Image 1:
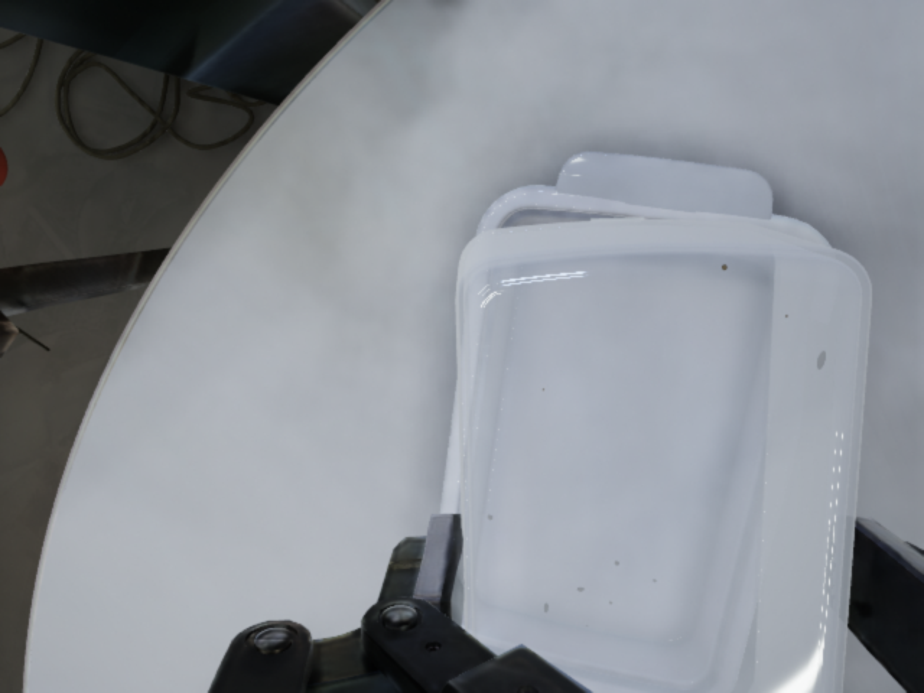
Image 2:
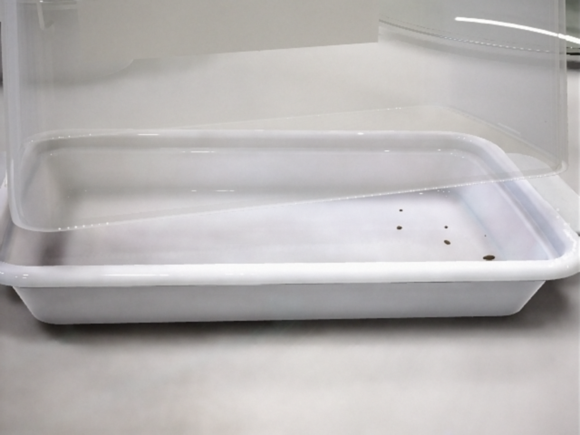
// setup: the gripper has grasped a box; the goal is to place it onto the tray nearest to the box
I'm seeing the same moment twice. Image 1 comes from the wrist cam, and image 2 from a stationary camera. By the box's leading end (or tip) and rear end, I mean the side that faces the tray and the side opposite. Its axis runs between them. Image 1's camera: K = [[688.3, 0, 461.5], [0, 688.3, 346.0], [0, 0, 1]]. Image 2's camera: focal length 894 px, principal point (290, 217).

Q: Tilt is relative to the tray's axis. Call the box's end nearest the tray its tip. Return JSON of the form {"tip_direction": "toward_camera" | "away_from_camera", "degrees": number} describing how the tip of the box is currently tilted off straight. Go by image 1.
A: {"tip_direction": "away_from_camera", "degrees": 2}
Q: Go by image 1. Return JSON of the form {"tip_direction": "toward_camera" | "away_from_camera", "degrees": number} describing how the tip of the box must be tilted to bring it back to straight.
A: {"tip_direction": "toward_camera", "degrees": 2}
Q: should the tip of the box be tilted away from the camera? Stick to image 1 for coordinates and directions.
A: no
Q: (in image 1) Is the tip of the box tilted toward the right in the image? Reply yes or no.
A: no
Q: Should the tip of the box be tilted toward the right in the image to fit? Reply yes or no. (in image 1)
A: yes
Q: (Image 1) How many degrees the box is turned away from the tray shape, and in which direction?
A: 9° counterclockwise
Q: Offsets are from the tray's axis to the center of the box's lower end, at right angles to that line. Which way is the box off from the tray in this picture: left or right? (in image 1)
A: right
